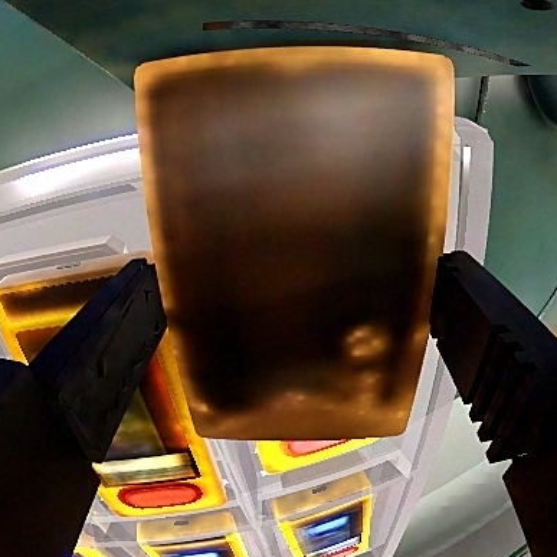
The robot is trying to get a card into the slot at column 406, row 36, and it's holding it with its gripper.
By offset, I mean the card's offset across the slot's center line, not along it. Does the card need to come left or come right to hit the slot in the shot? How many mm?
Right, 18.4 mm
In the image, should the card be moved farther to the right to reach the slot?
Yes
